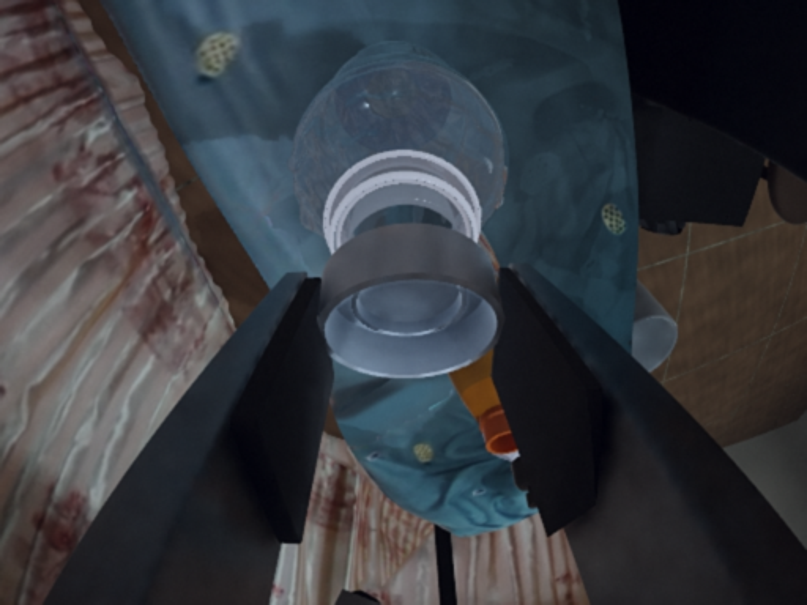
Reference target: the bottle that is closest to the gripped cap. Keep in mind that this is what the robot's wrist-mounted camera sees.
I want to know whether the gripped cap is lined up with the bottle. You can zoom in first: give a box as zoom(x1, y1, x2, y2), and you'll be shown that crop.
zoom(270, 160, 550, 440)
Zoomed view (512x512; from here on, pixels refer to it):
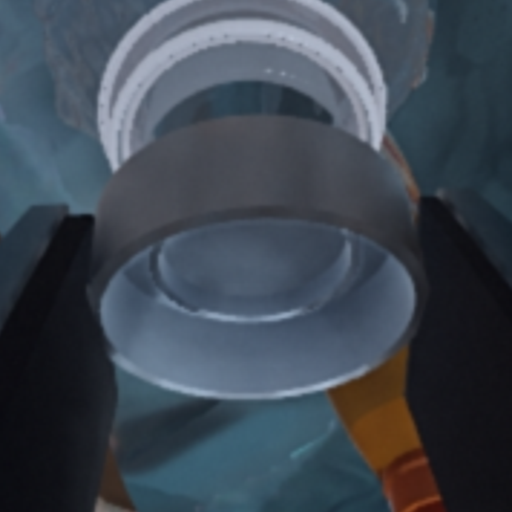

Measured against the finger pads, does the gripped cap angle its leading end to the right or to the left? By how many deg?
0°

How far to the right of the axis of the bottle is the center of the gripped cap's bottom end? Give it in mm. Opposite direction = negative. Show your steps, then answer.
Leading end at (253, 227), bottle at (247, 178)
Gap along the axis ≈ 10.0 mm
Pushed straight on, it lands at (249, 177)
Its miss has a component of 2.3 px to the right
Scale that way ≈ 8.34 px/mm
Offset = 2.3 / 8.34 = 0.3 mm
So: 0.3

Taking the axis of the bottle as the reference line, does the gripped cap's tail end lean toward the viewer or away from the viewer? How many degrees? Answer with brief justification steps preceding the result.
If it were straight, the gripped cap would be seen about 36° from end-on
It's seen about 50° from end-on
Its tail end leans 50 - 36 = 14° away from the viewer, so its leading end points toward the viewer
So: Away, 14°
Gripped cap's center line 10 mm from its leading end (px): (257, 304)
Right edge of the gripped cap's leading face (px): (407, 217)
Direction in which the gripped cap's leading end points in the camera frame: [-0.04, -0.79, 0.61]
